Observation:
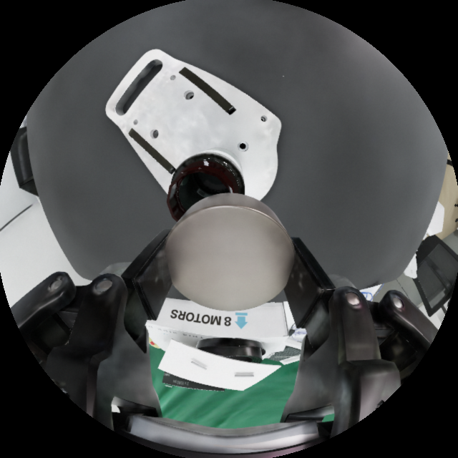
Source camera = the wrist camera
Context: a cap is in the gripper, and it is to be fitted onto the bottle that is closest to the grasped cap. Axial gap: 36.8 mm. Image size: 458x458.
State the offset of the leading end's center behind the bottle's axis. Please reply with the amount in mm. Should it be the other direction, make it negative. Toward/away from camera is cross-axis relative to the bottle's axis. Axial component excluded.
1
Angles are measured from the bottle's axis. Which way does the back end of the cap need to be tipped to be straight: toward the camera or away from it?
The back end needs to be tipped away from the camera.
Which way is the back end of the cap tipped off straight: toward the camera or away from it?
The back end is tipped toward the camera.
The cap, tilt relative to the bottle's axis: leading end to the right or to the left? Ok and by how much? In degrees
Right, 1 degree
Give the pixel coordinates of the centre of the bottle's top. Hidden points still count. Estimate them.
(199, 204)
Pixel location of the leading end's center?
(229, 247)
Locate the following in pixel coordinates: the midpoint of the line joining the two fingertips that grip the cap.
(229, 249)
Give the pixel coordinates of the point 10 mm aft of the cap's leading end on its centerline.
(229, 260)
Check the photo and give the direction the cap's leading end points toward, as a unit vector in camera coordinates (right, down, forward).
[0.04, -0.43, 0.90]
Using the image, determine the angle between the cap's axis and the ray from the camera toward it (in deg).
32 degrees
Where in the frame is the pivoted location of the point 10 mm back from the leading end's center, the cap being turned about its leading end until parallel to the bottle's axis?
(228, 262)
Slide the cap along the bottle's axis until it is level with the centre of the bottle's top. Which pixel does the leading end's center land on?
(232, 214)
